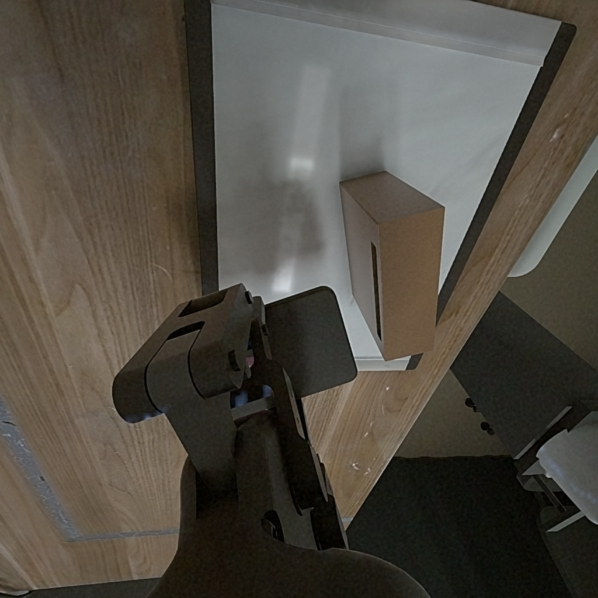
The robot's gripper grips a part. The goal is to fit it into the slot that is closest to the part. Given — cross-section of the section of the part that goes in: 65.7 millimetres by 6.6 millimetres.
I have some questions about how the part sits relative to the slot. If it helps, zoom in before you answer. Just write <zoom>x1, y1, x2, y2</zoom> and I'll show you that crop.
<zoom>170, 200, 430, 460</zoom>
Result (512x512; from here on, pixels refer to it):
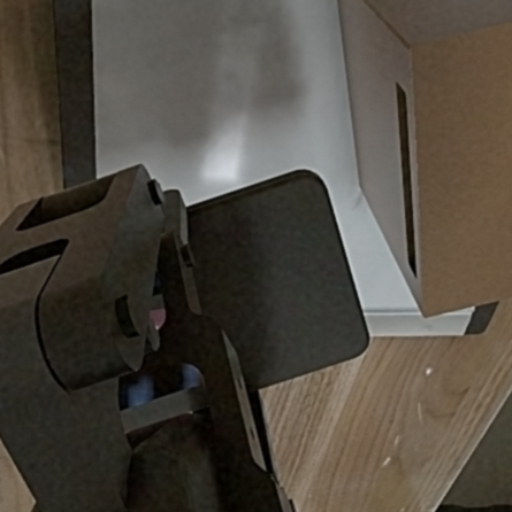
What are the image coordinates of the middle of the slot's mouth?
(407, 189)
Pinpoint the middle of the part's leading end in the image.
(348, 262)
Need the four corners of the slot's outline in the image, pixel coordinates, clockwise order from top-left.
(395, 80), (406, 93), (416, 280), (408, 263)
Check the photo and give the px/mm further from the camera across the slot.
0.8
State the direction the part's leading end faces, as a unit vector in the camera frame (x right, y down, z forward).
[0.95, -0.32, -0.02]
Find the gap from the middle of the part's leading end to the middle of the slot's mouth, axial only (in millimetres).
21
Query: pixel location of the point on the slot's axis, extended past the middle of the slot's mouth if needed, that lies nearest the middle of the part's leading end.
(336, 206)
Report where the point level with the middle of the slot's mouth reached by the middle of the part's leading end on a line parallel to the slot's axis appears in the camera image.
(418, 245)
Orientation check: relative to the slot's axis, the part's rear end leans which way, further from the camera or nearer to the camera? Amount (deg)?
1° further
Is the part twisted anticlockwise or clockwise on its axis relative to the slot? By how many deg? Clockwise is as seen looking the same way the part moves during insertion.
12° anticlockwise
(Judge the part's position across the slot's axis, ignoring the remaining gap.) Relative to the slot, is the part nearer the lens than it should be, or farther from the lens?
Farther
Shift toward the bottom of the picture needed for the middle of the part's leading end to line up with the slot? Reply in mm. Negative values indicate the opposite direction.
-17
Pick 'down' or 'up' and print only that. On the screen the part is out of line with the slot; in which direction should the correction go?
up
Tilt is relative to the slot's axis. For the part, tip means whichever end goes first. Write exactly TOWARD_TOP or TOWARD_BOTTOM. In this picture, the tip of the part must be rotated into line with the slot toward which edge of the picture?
TOWARD_BOTTOM
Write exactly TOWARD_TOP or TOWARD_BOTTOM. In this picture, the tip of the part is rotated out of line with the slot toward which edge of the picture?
TOWARD_TOP
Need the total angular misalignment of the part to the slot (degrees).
5
